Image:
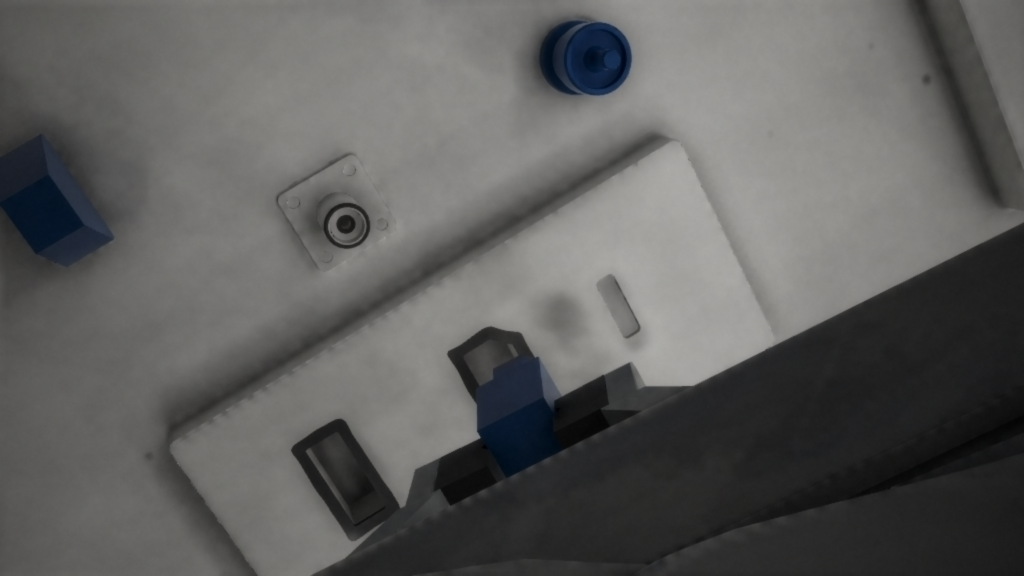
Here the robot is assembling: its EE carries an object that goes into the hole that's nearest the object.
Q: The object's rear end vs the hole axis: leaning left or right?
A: Left
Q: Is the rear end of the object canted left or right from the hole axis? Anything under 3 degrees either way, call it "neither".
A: Left
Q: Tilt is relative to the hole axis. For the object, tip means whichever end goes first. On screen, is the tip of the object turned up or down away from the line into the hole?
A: up
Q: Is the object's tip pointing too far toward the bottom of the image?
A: No
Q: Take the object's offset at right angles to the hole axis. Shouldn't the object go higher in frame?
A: No
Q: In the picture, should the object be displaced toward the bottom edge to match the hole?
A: Yes
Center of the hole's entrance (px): (505, 380)
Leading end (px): (534, 396)
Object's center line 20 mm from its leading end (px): (539, 446)
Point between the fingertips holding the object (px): (546, 450)
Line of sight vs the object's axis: 24 degrees
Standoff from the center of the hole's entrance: 23.1 mm
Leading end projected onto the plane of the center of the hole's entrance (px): (502, 362)
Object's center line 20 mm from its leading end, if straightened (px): (567, 433)
